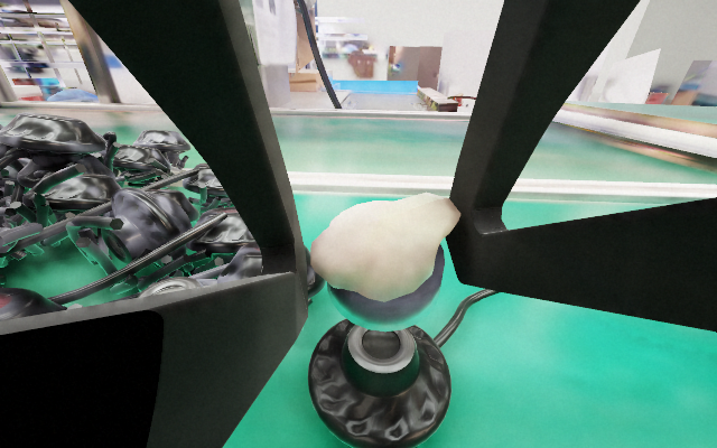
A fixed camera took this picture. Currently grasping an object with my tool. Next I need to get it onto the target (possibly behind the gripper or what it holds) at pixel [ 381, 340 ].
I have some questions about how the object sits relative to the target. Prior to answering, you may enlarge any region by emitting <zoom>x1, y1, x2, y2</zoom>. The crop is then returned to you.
<zoom>230, 118, 560, 448</zoom>
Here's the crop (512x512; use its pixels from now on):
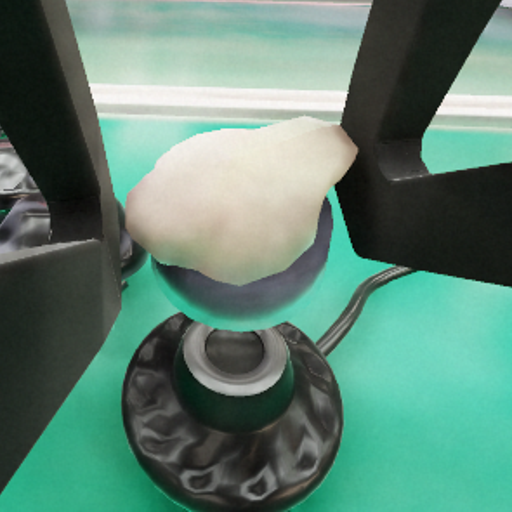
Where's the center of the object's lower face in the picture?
[237, 249]
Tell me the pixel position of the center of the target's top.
[234, 345]
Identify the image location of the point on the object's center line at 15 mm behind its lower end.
[240, 174]
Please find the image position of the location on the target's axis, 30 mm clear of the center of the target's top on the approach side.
[247, 201]
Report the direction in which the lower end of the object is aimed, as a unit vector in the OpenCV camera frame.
[0.03, 0.74, 0.68]
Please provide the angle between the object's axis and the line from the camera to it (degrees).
37°
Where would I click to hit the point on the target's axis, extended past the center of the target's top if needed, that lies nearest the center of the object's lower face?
[243, 241]
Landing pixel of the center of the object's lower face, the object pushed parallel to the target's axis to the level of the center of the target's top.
[228, 354]
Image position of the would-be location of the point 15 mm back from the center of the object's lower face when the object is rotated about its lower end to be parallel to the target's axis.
[244, 157]
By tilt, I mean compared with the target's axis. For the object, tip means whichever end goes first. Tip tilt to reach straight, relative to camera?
14° toward the camera.
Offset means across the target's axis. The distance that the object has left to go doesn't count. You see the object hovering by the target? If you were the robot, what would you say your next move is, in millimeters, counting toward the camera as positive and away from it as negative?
-1.9 mm
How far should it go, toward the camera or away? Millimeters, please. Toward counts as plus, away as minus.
-1.9 mm
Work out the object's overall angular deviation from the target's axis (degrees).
14°
